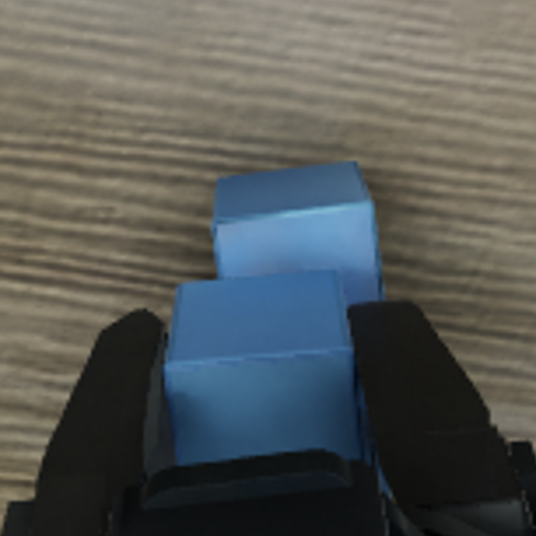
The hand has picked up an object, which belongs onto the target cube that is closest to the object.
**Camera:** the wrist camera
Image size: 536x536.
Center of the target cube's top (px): [301, 290]
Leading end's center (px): [265, 346]
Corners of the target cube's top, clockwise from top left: [208, 220], [374, 200], [392, 359], [230, 378]
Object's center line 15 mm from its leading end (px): [266, 390]
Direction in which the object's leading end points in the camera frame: [0.00, -0.22, 0.98]
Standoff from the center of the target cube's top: 3.1 mm
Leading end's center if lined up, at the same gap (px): [302, 297]
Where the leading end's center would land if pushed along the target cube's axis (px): [265, 338]
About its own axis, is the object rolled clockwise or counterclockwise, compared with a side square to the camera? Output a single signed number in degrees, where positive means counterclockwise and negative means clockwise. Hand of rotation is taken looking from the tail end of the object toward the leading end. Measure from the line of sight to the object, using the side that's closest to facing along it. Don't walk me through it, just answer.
5
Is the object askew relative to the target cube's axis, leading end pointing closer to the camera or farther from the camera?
Closer
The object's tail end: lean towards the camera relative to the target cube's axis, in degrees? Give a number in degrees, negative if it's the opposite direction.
-4
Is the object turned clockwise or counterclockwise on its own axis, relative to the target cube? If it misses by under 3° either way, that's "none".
none
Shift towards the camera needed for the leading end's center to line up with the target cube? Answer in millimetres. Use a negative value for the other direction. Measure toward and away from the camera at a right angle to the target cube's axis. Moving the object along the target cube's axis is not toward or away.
8.7
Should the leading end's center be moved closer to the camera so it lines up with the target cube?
Yes
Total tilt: 4°
